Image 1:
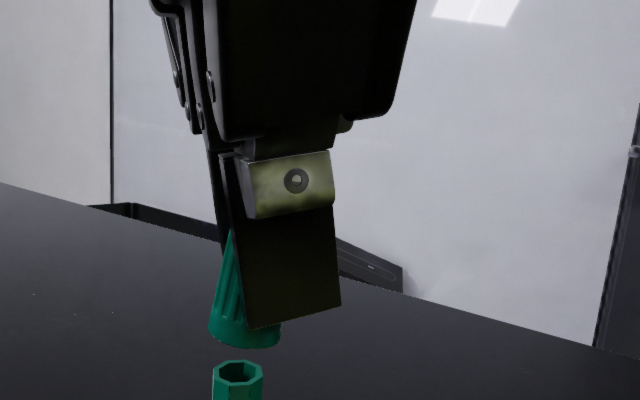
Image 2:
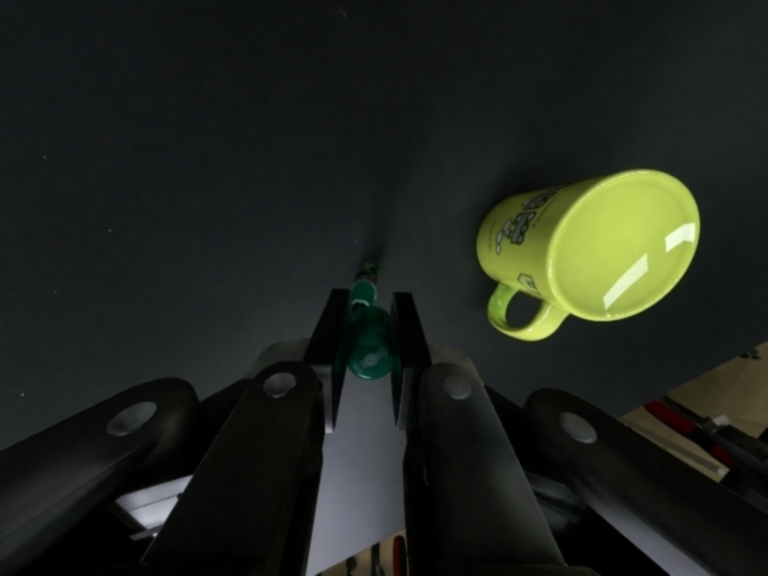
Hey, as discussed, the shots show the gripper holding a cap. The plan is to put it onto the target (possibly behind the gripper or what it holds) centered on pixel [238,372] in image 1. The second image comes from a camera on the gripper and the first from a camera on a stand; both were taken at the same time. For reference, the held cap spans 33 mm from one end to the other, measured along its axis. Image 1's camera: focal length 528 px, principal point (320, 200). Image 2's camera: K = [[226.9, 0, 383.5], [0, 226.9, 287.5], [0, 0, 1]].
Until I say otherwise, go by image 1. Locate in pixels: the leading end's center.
(244, 332)
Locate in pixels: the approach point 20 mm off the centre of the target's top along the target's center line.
(241, 298)
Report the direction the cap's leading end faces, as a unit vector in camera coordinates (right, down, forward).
[-0.20, 0.96, 0.18]
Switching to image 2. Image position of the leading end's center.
(371, 324)
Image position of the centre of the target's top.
(359, 311)
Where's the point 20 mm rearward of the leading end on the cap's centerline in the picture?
(371, 342)
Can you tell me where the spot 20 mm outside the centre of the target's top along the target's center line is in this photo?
(354, 329)
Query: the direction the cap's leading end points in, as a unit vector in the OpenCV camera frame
[-0.05, -0.13, 0.99]
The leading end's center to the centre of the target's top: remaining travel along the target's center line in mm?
14.2 mm
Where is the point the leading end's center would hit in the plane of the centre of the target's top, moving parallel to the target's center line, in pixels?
(372, 312)
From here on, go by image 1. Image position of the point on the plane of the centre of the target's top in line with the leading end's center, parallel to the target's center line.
(242, 386)
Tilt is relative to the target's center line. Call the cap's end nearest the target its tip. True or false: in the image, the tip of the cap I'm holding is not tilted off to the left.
False
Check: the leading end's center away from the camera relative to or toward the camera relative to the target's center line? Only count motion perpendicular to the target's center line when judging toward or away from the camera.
Toward
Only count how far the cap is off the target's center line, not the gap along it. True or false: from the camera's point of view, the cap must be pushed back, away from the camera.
True
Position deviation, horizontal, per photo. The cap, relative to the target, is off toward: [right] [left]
Right
